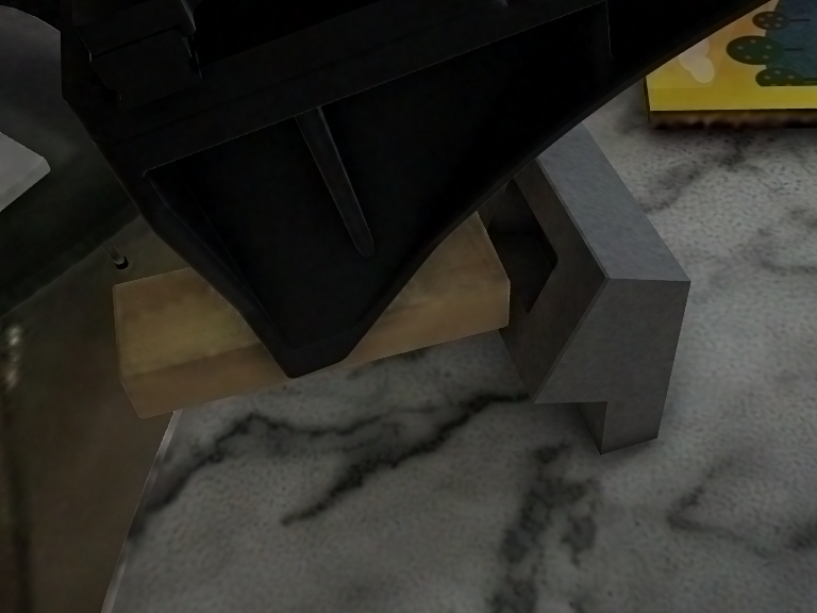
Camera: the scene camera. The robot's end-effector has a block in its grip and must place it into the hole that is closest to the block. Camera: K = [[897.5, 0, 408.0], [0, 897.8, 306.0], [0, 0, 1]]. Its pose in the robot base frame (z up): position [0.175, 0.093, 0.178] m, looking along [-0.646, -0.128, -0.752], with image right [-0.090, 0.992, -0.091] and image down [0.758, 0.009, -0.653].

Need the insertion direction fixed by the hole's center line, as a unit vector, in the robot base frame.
[-0.33, 0.86, -0.40]

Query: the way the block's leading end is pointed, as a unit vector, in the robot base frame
[-0.35, 0.94, -0.03]

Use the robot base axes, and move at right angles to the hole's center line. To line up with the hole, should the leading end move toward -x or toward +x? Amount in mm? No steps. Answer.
0.3 mm -x

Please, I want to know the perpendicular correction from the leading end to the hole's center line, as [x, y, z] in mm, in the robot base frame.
[-0.3, 2.4, 5.4]

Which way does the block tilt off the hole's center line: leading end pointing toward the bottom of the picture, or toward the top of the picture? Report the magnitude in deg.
16.0 deg up

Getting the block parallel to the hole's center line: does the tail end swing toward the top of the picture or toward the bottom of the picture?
Up

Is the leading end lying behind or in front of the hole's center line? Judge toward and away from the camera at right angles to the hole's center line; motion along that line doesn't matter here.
Behind

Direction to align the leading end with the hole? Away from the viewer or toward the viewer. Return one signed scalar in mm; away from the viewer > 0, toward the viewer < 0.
-4.2

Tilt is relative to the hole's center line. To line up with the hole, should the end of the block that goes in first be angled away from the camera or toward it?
away

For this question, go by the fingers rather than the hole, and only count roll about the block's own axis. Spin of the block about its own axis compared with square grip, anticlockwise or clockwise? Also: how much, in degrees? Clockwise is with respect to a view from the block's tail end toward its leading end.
0.7 deg clockwise

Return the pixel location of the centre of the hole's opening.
(519, 243)

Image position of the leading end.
(490, 262)

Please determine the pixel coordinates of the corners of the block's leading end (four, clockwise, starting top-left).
(472, 199), (511, 281), (509, 327), (472, 245)

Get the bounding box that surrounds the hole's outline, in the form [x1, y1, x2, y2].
[486, 175, 559, 315]

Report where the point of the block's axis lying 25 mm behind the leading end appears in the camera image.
(374, 290)

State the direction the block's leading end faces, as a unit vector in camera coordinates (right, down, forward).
[0.96, -0.24, 0.13]

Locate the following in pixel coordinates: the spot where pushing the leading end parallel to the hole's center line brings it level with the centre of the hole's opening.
(508, 263)
